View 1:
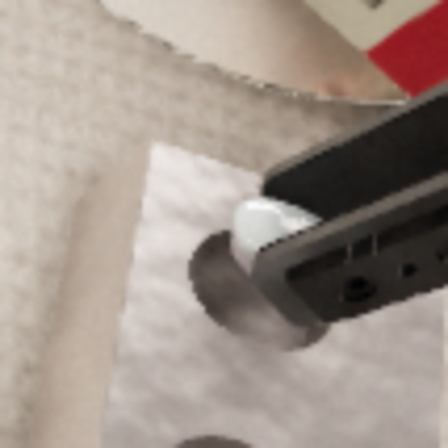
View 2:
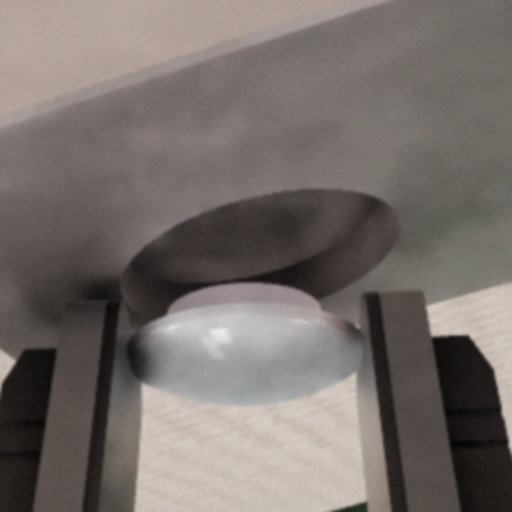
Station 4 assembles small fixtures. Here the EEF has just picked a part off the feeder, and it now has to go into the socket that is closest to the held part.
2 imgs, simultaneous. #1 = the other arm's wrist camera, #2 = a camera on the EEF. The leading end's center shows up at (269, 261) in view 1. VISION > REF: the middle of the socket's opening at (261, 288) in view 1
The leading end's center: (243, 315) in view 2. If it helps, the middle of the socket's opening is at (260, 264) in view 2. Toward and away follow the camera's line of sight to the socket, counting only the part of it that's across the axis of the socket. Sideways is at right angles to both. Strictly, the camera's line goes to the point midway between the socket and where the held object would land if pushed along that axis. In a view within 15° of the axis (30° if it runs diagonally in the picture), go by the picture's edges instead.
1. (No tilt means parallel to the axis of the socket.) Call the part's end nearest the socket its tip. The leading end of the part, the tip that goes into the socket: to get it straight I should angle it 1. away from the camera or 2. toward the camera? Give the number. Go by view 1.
1
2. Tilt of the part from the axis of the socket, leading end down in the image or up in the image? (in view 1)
Down
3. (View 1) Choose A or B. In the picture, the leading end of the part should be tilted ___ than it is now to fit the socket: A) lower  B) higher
B
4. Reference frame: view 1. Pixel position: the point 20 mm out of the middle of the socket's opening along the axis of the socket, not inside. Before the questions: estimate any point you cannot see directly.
(344, 240)
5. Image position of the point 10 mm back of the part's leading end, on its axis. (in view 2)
(246, 390)
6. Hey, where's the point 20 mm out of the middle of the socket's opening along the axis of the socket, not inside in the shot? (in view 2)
(298, 416)
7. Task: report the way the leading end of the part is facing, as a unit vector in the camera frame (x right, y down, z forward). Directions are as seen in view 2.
[-0.01, -0.93, 0.36]
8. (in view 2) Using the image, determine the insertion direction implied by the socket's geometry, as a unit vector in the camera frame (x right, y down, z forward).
[-0.20, -0.92, 0.35]
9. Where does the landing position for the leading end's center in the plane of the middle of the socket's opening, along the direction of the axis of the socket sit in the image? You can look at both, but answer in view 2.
(235, 281)
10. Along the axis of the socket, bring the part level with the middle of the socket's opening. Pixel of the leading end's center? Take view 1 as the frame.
(251, 272)
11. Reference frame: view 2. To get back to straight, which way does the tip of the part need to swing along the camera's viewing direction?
Toward the camera
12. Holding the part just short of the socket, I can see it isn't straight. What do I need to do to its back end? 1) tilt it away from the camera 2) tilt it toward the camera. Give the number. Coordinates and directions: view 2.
1
